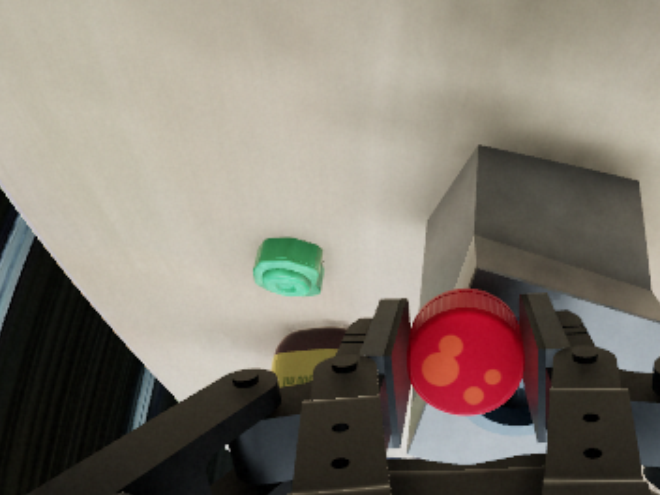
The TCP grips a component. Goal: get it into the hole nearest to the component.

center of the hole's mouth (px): [521, 379]
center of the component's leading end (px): [465, 341]
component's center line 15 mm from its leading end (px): [466, 364]
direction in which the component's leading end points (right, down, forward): [-0.04, -0.21, 0.98]
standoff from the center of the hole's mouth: 5 mm
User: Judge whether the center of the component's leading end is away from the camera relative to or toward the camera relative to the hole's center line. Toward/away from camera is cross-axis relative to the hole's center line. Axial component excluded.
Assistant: toward
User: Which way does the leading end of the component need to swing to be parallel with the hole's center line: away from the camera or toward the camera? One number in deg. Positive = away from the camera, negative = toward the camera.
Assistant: -7
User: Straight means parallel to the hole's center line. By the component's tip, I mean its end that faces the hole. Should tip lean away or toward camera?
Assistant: toward
